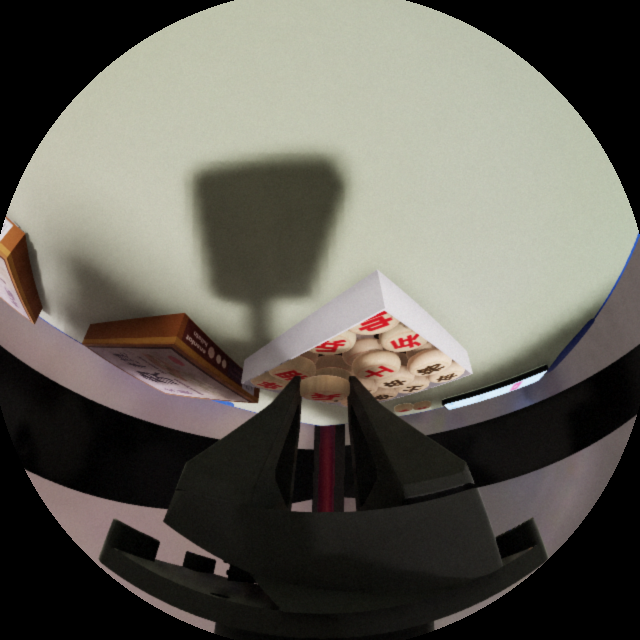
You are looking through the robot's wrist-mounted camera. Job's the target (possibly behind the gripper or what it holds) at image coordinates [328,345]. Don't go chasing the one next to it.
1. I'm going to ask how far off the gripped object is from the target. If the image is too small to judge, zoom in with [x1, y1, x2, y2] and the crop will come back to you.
[280, 320, 380, 420]
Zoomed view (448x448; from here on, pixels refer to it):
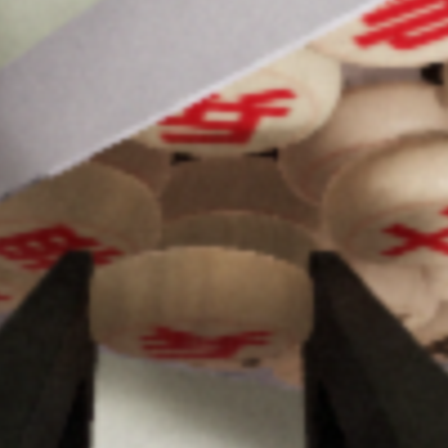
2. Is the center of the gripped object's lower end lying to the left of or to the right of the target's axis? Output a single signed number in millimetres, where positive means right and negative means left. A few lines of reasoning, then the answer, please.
Leading end at [200, 276], target at [218, 115]
Gap along the axis ≈ 13.3 mm
Pushed straight on, it lands at [200, 170]
Its miss has a component of 17.3 px left
Scale that way ≈ 8.86 px/mm
Offset = 17.3 / 8.86 = 2.0 mm
Answer: -2.0
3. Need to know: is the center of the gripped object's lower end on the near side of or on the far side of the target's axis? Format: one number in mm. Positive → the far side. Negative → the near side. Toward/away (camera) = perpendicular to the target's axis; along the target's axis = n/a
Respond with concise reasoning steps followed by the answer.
Leading end at [200, 276], target at [218, 115]
Gap along the axis ≈ 13.3 mm
Pushed straight on, it lands at [200, 170]
Its miss has a component of 54.6 px to the far side
Scale that way ≈ 3.74 px/mm
Offset = 54.6 / 3.74 = 14.6 mm
Answer: 14.6
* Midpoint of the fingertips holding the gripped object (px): [200, 292]
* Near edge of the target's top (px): [218, 56]
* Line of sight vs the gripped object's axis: 74°
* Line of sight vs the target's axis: 63°
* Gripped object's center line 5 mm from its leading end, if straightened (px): [200, 317]
